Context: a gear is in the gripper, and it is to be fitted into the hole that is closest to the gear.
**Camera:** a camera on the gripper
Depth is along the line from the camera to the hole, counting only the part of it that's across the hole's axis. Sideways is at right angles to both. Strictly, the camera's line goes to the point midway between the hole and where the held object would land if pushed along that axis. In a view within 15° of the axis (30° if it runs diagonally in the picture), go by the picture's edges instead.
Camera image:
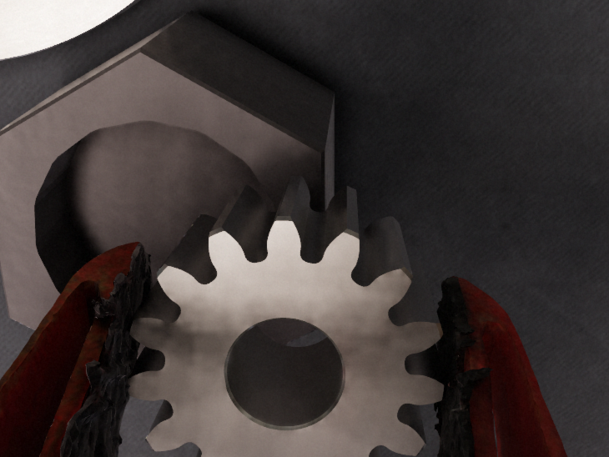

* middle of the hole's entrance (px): [157, 240]
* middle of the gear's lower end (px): [297, 302]
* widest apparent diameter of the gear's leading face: 259 px
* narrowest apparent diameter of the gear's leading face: 243 px
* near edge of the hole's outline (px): [193, 129]
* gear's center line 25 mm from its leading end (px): [284, 373]
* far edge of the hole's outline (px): [124, 338]
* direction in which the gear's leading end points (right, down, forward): [0.02, -0.20, 0.98]

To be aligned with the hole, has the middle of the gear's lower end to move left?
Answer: yes

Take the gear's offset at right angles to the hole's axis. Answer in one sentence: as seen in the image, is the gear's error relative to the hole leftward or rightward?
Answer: Its error is rightward.

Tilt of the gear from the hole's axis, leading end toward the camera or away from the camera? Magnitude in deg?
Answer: away, 9°

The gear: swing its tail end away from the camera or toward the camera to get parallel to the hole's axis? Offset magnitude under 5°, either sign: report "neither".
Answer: away
